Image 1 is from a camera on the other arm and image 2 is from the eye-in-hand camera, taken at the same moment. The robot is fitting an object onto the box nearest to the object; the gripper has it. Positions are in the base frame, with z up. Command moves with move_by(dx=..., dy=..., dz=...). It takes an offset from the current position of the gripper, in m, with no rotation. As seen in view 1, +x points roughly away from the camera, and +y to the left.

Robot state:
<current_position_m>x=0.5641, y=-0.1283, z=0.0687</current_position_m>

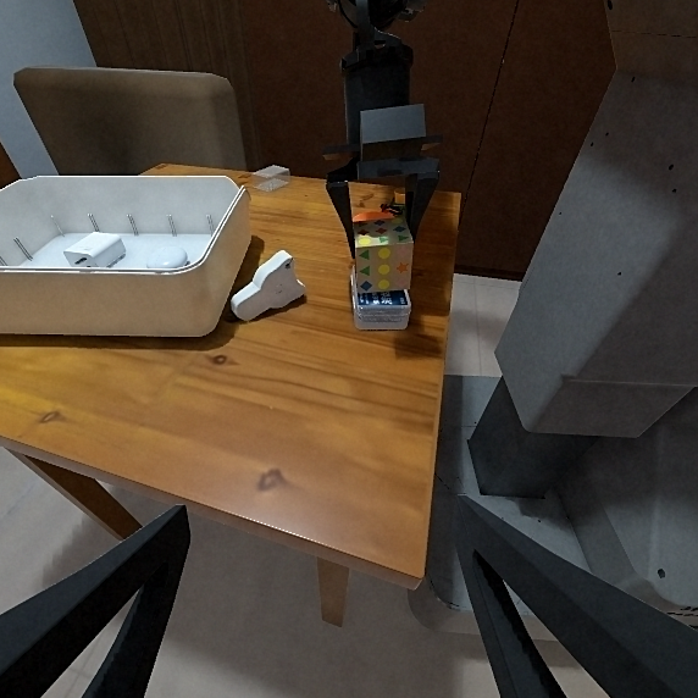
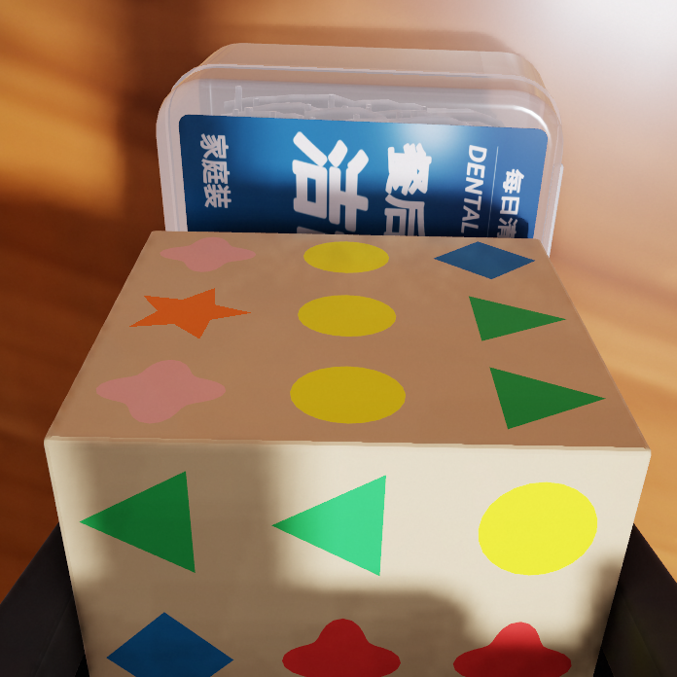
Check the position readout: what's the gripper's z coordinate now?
0.0687 m
